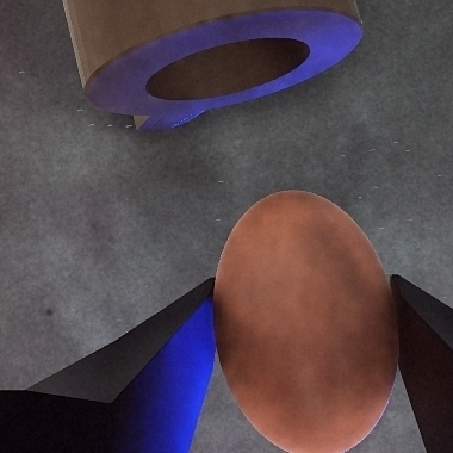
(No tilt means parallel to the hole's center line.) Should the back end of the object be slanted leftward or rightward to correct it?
It should be slanted rightward.
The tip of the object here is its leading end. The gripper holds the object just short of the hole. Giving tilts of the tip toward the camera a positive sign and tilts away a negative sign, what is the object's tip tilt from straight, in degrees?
-15°
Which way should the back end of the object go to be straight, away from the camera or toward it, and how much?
Away from the camera, 15 degrees.
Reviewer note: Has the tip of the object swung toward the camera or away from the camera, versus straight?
The tip has swung 15° away from the camera.
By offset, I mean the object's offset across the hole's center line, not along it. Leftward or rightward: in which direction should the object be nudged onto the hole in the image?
Leftward
